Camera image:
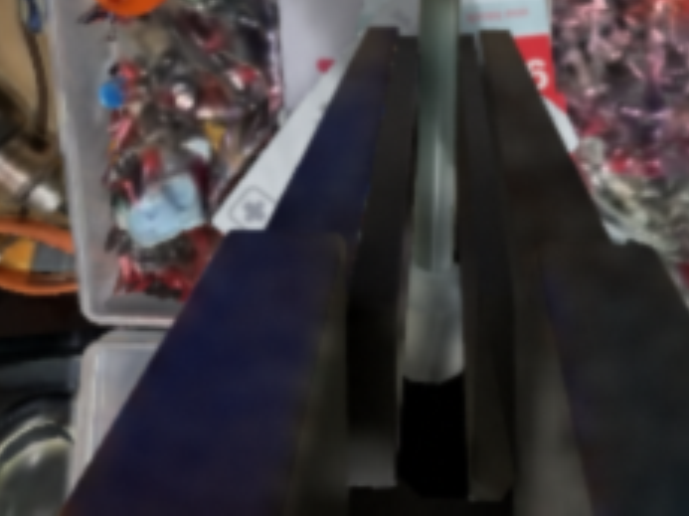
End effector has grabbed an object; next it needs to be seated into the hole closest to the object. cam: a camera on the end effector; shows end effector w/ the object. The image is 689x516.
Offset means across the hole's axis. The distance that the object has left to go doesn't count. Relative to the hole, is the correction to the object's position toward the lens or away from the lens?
Toward the lens

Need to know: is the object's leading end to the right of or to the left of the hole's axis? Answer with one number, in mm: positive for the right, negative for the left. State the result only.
-2.4

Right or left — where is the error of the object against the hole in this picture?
Left

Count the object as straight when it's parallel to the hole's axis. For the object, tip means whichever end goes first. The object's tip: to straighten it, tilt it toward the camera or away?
Away, by 8.2°.
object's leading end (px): x=426, y=359
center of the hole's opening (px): x=441, y=433
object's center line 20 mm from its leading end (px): x=434, y=205
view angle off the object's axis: 50.3°
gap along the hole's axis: 5.6 mm
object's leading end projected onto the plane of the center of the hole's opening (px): x=424, y=395
